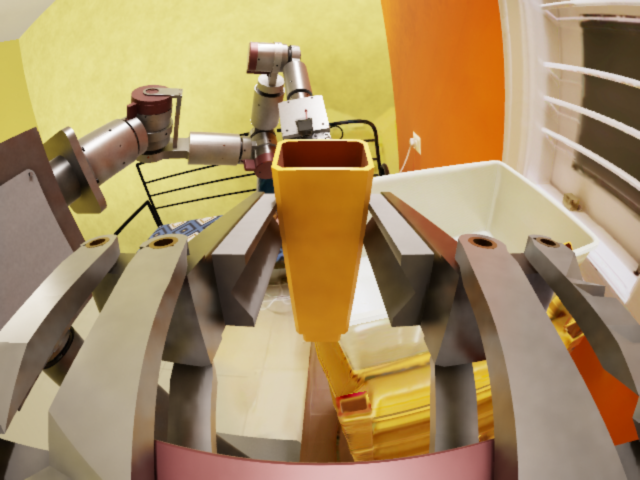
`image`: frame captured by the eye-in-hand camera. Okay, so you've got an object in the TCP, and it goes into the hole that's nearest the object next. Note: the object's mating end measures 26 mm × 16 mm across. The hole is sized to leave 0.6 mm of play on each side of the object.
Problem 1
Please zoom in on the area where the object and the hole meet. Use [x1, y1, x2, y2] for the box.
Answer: [220, 170, 520, 470]
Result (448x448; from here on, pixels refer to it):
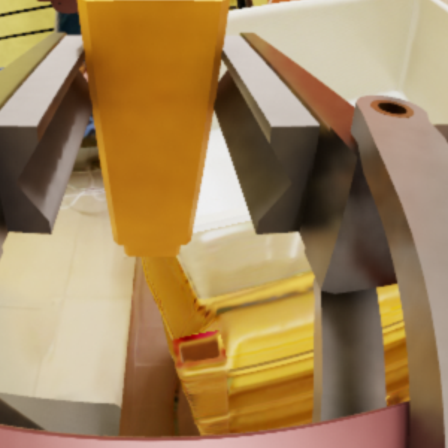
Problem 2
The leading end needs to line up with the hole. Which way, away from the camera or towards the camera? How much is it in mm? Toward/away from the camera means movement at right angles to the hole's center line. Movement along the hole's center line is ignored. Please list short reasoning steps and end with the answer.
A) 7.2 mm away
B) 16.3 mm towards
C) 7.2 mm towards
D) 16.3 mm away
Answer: Leading end at [152, 241], hole at [199, 349]
Gap along the axis ≈ 124.2 mm
Pushed straight in, it lands at [179, 345]
Its miss has a component of 8.9 px away from the camera
Scale that way ≈ 1.24 px/mm
Offset = 8.9 / 1.24 = 7.2 mm
So: C
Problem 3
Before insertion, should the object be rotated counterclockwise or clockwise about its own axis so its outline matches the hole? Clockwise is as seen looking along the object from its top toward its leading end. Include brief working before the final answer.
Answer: Across its leading end, its midline runs from [125, 241] to [179, 241]
Matched to the hole, that would run from [125, 243] to [178, 239]
So it's rolled about 6° clockwise
So: Counterclockwise
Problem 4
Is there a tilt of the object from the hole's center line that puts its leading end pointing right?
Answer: No
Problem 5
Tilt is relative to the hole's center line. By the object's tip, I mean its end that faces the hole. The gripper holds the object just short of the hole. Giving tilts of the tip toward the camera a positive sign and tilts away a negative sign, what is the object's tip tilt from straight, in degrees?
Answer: -15°
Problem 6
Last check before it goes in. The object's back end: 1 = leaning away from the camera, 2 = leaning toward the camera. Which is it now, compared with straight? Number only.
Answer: 2
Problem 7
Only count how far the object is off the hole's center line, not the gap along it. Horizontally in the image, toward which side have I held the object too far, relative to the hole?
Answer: The left.
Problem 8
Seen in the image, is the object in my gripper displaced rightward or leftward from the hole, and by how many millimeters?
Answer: Leftward, 12.7 mm
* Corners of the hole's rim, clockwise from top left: [178, 342], [216, 335], [220, 356], [181, 363]
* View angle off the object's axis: 25°
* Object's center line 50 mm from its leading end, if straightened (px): [132, 166]
